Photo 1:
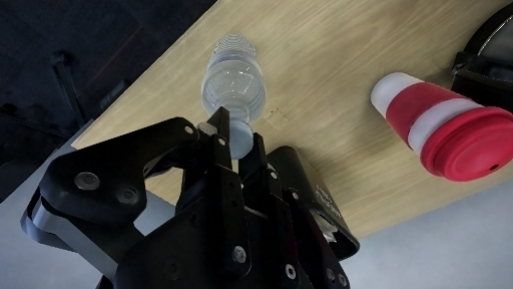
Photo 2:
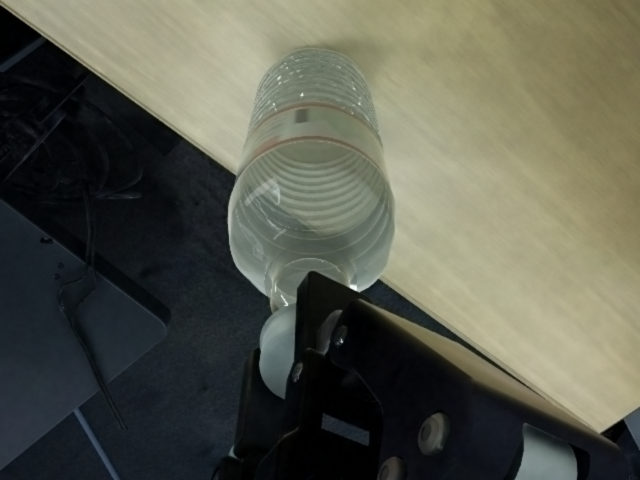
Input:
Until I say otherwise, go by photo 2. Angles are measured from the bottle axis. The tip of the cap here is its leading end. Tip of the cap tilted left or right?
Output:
Right
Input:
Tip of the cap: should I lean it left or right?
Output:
Left.
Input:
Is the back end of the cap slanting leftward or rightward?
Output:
It slants leftward.
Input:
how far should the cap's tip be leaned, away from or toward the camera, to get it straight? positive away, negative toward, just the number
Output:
-2.6°
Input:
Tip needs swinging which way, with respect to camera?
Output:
Toward the camera.
